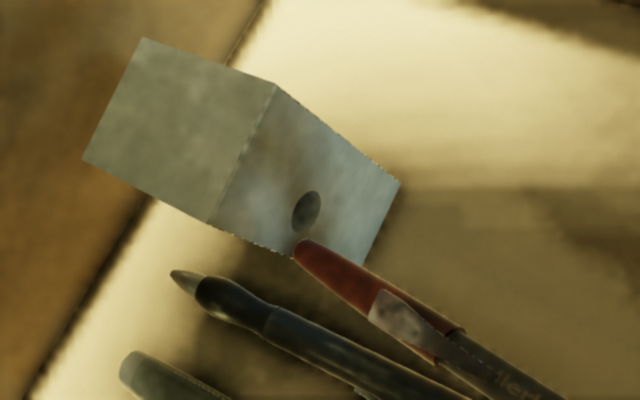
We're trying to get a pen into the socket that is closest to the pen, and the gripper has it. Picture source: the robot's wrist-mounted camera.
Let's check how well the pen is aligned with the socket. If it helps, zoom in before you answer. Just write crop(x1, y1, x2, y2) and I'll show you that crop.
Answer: crop(230, 170, 410, 350)
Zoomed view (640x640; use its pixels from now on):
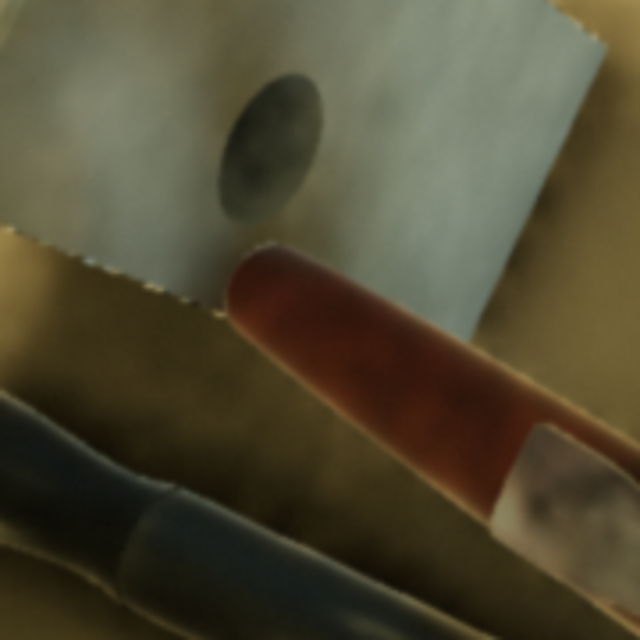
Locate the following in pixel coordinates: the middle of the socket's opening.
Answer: (271, 150)
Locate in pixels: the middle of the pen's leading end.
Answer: (260, 285)
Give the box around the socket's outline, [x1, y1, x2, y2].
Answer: [218, 73, 322, 226]
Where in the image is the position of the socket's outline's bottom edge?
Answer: (236, 224)
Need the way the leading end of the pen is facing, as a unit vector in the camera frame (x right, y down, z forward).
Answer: [-0.62, -0.35, 0.70]
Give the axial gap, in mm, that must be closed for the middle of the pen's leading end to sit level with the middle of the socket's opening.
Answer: 3.9 mm
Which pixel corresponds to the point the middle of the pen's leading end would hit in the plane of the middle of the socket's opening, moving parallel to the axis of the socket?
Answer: (222, 266)
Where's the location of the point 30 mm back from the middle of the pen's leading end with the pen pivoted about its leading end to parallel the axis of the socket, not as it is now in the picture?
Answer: (577, 443)
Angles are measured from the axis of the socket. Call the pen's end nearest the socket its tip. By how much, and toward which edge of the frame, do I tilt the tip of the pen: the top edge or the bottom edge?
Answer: 4.8° toward the bottom edge
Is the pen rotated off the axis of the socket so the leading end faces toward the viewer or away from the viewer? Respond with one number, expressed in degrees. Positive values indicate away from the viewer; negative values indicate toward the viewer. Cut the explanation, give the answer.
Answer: 12.8
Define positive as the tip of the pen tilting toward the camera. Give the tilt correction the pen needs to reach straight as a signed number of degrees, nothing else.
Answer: 12.8
